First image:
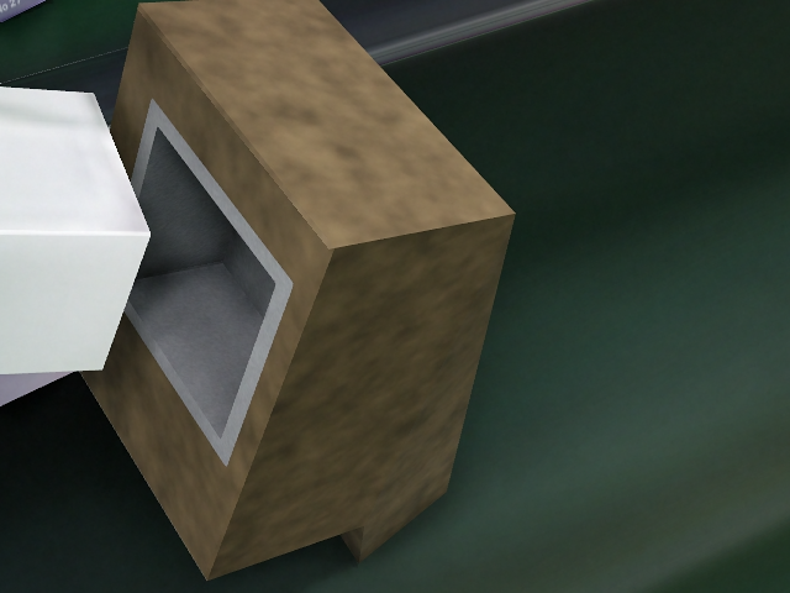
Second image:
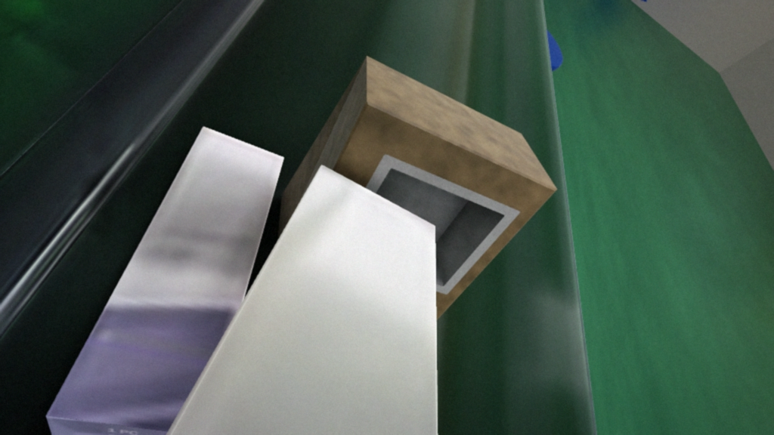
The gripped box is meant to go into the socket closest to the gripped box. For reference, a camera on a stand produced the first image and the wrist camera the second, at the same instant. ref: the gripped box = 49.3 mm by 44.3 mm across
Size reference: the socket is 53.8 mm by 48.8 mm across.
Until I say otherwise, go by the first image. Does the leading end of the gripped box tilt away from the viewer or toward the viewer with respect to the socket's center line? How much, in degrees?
toward, 5°
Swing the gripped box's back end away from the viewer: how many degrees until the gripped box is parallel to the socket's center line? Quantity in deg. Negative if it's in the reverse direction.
-5
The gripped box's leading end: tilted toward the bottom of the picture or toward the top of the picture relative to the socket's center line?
down
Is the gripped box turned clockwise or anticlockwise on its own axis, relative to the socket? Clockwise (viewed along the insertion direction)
clockwise
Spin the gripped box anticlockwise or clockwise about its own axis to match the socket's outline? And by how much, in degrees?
anticlockwise, 2°
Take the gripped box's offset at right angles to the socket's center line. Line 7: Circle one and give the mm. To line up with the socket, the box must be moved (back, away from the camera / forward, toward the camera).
Forward, toward the camera, 24.3 mm
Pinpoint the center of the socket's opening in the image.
[189, 283]
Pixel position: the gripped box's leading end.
[97, 231]
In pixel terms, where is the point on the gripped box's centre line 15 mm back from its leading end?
[35, 230]
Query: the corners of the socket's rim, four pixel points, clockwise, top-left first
[157, 125], [276, 283], [220, 439], [117, 283]
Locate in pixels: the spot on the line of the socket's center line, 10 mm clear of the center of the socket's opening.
[150, 291]
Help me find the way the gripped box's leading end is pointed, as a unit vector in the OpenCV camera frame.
[0.84, -0.02, 0.53]
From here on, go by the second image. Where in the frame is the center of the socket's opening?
[420, 234]
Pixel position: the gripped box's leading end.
[354, 237]
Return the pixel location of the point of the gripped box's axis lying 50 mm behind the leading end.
[326, 331]
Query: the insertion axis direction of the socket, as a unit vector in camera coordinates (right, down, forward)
[-0.04, -0.63, 0.78]
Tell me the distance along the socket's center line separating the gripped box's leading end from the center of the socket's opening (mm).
8.2 mm
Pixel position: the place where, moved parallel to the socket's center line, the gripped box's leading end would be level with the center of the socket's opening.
[354, 224]
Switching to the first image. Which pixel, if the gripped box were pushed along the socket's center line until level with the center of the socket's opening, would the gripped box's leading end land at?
[128, 226]
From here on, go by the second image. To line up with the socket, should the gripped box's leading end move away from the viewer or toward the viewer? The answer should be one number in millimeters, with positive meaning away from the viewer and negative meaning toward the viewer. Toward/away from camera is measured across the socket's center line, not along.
+8.2
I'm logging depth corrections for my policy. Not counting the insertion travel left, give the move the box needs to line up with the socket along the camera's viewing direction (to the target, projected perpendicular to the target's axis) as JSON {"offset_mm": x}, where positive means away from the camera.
{"offset_mm": 8.2}
